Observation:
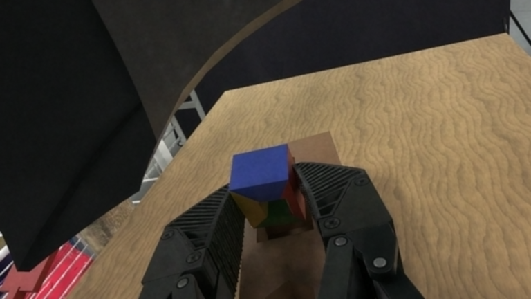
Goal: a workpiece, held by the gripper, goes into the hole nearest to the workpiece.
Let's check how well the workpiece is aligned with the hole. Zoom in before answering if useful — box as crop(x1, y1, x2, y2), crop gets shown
crop(230, 140, 370, 280)
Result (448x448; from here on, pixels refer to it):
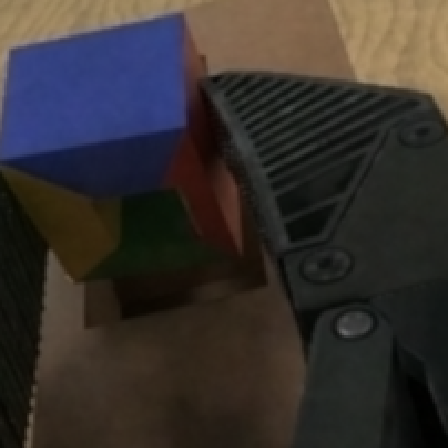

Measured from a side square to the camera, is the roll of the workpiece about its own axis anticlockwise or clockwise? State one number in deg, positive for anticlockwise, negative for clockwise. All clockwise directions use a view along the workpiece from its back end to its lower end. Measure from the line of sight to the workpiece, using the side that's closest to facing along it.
-21

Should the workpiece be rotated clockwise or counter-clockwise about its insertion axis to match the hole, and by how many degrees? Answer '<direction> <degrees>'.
counter-clockwise 6

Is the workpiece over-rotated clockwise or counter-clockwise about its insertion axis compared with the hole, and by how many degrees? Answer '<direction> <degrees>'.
clockwise 6

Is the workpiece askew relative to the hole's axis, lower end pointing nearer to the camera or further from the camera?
Further

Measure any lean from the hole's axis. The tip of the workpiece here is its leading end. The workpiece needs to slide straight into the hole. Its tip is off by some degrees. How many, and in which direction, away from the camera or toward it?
12 degrees, away from the camera.

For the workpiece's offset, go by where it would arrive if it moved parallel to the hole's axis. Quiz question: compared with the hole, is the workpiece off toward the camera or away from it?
Away from it

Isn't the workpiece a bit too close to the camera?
No

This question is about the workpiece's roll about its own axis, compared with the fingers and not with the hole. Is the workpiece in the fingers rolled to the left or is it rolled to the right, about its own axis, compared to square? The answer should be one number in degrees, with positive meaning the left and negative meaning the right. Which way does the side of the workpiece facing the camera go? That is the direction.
8

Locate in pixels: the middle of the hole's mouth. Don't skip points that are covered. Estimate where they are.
(170, 254)

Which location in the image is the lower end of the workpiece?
(155, 214)

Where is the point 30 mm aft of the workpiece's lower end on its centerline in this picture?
(103, 108)

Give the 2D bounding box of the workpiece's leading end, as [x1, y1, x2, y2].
[72, 146, 242, 285]

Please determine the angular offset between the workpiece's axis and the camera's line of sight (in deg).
38 degrees

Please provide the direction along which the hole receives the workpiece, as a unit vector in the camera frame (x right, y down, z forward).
[0.31, 0.81, 0.49]

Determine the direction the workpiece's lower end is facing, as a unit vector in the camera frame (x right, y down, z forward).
[0.31, 0.68, 0.67]

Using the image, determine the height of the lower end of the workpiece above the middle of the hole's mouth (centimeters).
0.58 cm

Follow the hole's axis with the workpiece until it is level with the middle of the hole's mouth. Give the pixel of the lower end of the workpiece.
(165, 237)

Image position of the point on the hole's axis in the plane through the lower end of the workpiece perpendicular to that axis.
(161, 230)
